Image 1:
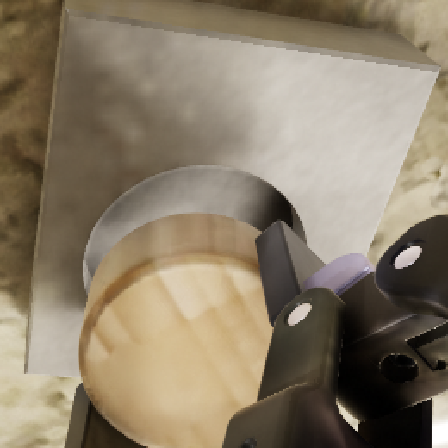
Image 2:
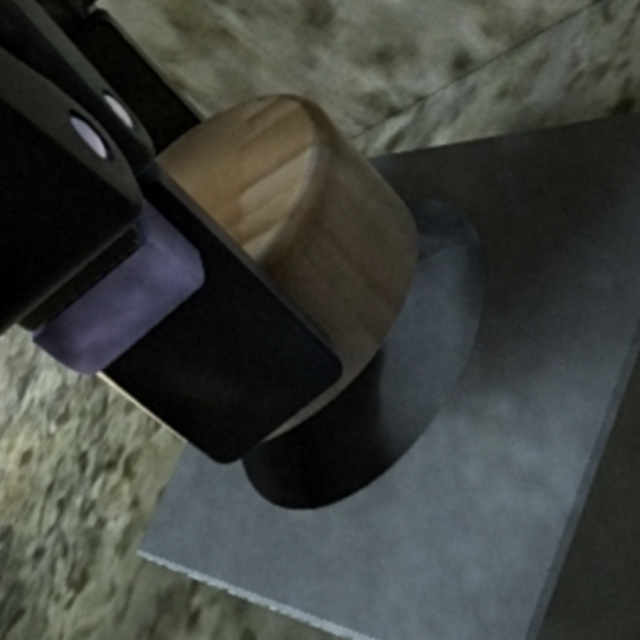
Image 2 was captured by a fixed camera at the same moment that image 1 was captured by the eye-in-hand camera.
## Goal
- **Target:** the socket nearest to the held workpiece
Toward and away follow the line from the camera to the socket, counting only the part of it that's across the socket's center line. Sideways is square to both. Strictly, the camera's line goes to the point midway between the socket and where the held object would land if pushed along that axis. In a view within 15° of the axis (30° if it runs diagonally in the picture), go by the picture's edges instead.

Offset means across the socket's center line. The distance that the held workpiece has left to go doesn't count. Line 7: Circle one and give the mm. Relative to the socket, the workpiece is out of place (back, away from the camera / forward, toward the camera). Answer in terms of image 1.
Back, away from the camera, 5 mm
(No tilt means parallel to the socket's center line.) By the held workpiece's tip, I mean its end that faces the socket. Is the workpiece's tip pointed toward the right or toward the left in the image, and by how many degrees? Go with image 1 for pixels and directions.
Toward the right, 5°
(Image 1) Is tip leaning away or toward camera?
away
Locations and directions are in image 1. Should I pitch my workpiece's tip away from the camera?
No.
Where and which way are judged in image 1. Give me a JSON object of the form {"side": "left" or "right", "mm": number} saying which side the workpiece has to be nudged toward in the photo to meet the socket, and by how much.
{"side": "right", "mm": 3}
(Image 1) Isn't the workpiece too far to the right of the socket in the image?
No
